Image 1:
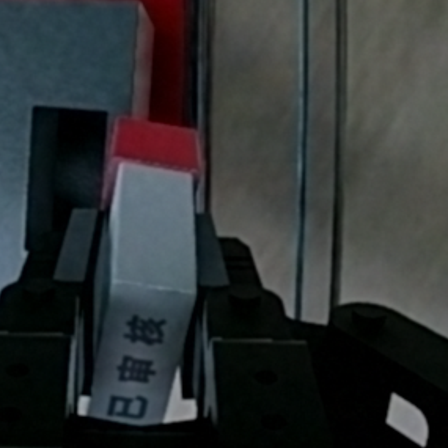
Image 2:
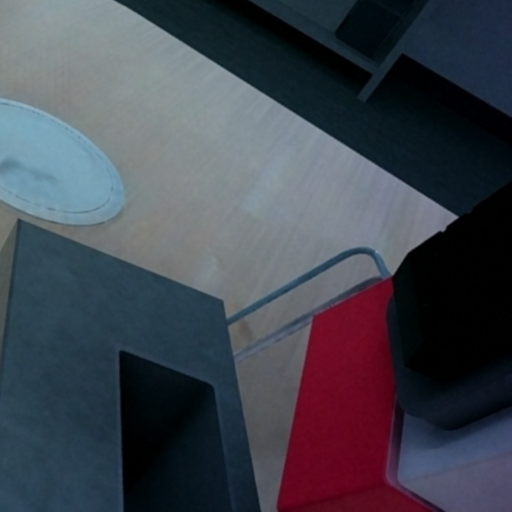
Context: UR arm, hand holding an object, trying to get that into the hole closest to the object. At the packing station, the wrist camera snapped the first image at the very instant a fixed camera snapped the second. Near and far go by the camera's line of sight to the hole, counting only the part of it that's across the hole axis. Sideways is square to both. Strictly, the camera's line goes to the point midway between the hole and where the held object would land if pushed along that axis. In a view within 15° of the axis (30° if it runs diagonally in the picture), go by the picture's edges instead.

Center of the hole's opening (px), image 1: (65, 181)
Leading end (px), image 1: (143, 194)
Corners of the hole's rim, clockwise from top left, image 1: (32, 105), (108, 110), (98, 258), (23, 251)
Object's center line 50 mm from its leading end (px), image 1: (138, 320)
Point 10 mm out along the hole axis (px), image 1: (57, 184)
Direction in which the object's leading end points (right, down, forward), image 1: [0.01, -0.40, 0.91]
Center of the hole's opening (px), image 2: (173, 446)
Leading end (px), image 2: (340, 432)
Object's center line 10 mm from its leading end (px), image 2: (386, 416)
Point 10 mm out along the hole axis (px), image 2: (204, 409)
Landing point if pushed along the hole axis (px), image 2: (285, 489)
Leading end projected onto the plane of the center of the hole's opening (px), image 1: (148, 189)
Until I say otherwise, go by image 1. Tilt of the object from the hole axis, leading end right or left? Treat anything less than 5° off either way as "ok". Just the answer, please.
ok
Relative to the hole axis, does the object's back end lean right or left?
Right
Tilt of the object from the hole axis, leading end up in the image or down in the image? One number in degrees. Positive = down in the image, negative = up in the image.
-22
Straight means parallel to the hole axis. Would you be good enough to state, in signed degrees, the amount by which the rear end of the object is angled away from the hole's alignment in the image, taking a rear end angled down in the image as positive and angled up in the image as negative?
+22°
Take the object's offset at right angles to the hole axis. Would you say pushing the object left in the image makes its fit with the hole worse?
No
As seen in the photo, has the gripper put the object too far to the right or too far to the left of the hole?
It has put it too far to the right.
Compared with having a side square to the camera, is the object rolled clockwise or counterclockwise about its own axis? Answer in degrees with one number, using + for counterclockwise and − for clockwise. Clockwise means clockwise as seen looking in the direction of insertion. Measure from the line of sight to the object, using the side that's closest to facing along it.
-8
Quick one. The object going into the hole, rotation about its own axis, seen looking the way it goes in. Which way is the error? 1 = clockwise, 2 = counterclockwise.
1
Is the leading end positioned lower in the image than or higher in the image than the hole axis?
Lower
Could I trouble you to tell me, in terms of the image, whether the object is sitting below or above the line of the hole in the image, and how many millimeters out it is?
Below, 2 mm
